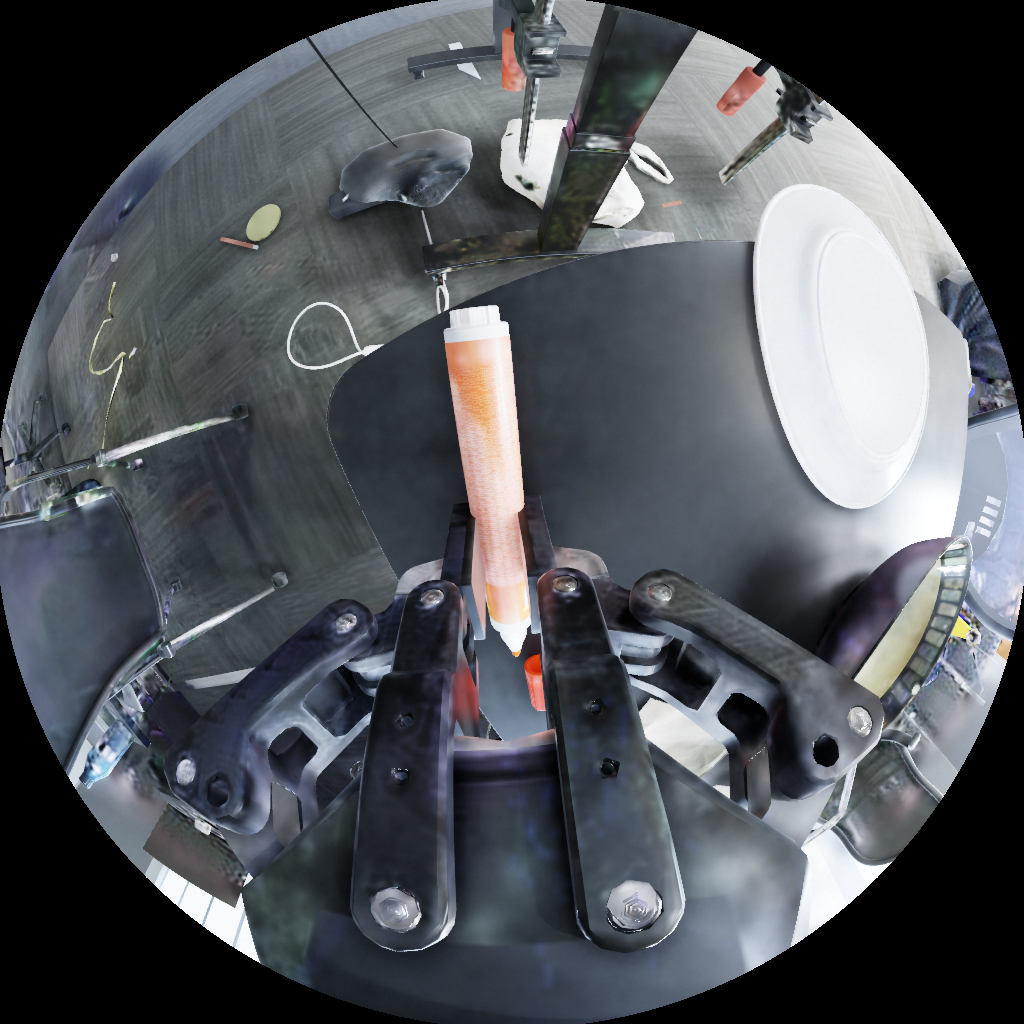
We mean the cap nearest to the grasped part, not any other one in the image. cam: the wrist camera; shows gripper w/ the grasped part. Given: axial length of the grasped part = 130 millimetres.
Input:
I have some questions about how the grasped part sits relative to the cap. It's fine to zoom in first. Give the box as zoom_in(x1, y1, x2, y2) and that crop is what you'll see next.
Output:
zoom_in(450, 580, 590, 720)
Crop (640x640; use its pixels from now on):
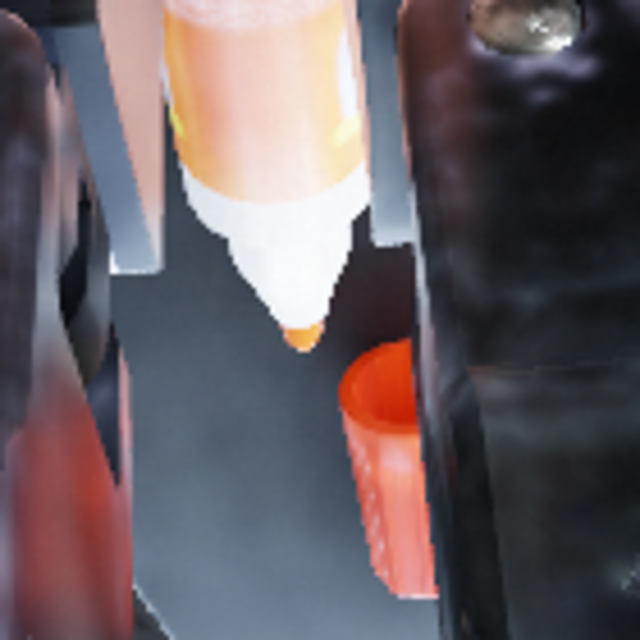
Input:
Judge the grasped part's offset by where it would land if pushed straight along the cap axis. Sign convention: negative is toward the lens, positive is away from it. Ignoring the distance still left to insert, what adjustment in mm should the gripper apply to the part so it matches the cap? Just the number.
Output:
3
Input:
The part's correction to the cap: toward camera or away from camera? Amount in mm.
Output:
Away from camera, 3 mm.
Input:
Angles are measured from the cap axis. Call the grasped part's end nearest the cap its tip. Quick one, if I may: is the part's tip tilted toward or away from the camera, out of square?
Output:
Away
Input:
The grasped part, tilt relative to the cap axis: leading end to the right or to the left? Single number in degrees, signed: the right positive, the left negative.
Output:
0
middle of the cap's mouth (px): [411, 385]
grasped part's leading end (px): [304, 347]
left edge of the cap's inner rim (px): [353, 391]
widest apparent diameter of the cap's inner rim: 115 px
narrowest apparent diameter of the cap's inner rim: 75 px
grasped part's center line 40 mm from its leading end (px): [264, 48]
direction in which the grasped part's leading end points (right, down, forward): [0.09, 0.85, 0.53]
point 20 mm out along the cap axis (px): [397, 227]
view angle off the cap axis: 47°
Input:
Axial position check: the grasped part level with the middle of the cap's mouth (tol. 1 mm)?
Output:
no
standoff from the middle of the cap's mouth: 9 mm
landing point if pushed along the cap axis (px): [314, 419]
